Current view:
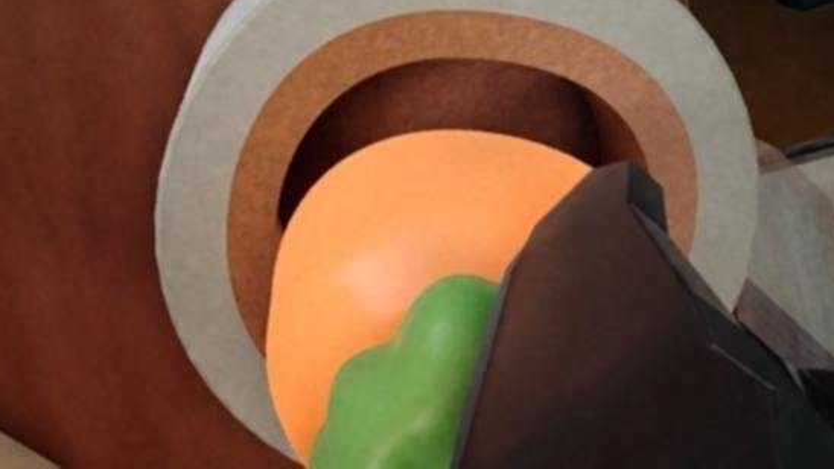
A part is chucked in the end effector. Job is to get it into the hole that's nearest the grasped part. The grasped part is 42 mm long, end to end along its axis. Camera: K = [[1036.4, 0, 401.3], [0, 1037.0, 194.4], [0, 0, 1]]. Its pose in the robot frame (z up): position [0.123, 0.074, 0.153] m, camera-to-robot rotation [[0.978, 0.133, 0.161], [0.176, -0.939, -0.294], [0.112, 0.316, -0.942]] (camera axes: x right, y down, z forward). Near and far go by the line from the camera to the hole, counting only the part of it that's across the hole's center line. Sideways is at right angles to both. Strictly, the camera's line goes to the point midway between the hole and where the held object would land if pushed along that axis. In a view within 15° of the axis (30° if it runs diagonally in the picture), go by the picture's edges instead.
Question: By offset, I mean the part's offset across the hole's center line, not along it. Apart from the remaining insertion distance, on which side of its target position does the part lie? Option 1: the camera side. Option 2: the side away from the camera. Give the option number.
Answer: 2

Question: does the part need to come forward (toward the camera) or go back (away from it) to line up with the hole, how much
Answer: forward, 2 mm

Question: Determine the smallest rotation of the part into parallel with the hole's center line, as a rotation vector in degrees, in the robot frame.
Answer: [-1, 5, 0]

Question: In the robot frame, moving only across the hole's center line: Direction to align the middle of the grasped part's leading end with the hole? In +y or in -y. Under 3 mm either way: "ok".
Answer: +y

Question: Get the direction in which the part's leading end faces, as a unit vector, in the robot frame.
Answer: [0.09, 0.02, -1.00]

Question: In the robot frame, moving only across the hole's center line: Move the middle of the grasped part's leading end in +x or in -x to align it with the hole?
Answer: +x

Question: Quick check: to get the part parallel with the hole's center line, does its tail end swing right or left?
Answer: Right

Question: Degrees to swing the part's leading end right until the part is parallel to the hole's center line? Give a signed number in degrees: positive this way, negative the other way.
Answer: -5

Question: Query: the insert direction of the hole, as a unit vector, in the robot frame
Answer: [0.00, 0.00, -1.00]

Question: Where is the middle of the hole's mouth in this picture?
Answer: [467, 237]

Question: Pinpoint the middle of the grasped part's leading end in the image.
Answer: [461, 299]

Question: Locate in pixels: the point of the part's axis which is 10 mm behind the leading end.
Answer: [469, 344]

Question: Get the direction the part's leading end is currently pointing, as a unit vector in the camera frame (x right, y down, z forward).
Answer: [-0.02, -0.32, 0.95]

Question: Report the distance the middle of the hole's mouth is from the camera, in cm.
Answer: 11.4 cm

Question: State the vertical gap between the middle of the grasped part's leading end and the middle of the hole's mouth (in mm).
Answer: 8

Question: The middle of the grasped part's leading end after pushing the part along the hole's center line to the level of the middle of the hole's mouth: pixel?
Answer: [449, 267]
